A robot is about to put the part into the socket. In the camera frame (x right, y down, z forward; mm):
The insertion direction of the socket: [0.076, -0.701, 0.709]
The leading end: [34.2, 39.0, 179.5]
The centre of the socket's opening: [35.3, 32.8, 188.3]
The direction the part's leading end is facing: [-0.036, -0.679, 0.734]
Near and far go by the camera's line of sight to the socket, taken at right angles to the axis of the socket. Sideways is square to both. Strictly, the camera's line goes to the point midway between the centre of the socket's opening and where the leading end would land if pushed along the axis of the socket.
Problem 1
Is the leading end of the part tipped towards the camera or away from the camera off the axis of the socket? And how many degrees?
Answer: away, 1°
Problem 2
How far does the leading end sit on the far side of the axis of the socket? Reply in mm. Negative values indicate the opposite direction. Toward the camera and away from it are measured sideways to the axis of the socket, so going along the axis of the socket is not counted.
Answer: -1.9
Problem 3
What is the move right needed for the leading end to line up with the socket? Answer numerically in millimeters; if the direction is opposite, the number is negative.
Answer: 0.0
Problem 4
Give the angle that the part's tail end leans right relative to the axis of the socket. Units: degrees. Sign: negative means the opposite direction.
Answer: 7
